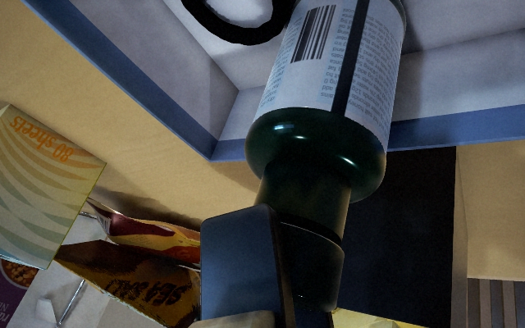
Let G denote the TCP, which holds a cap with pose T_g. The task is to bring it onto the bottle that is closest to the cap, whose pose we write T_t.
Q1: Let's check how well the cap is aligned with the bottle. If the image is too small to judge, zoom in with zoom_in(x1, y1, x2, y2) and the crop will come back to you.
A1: zoom_in(170, 110, 380, 320)
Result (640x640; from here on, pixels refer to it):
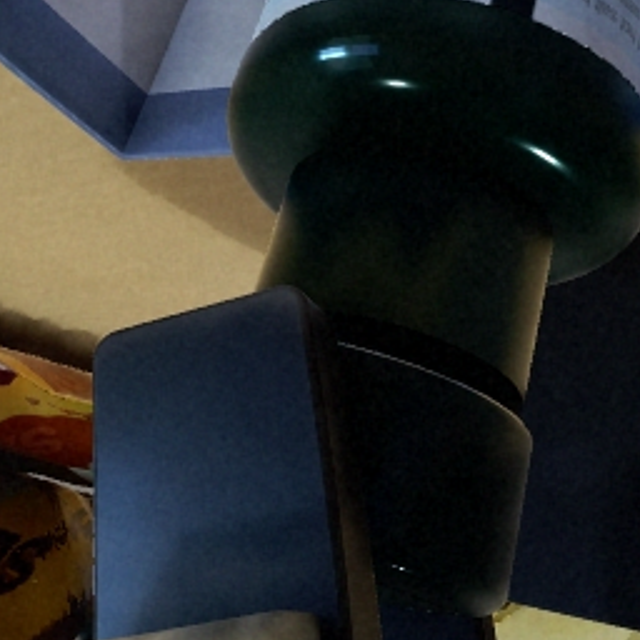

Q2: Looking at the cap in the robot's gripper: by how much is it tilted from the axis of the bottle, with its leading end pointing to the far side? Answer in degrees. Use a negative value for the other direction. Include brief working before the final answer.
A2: Leading end at (345, 393)
10 mm back along its center line: (322, 487)
If it were straight, that would be at (321, 485)
The difference has a component of 1.4 px to the far side
At about 2.12 px/mm, that's 1.4 / 2.12 = 0.7 mm
Its back end leans asin(0.7 / 10) = 4° that way, so its leading end points to the near side
So: -4

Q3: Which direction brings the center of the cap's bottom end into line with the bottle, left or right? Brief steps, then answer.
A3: Leading end at (345, 393), bottle at (378, 372)
Gap along the axis ≈ 3.3 mm
Pushed straight on, it lands at (353, 365)
Its miss has a component of 25.9 px left
Scale that way ≈ 9.36 px/mm
Offset = 25.9 / 9.36 = 2.8 mm
So: Right

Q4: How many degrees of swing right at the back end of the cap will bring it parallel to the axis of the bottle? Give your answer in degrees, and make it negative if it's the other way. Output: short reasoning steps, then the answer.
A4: Leading end at (345, 393)
10 mm back along its center line: (322, 487)
If it were straight, that would be at (321, 485)
The difference has a component of 1.1 px right
At about 9.83 px/mm, that's 1.1 / 9.83 = 0.1 mm
Its back end leans asin(0.1 / 10) = 1° that way, so its leading end points left
So: -1

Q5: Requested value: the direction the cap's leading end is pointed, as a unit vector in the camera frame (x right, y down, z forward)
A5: [0.27, -0.88, 0.40]

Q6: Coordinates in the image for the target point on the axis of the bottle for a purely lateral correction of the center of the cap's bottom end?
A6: (371, 401)
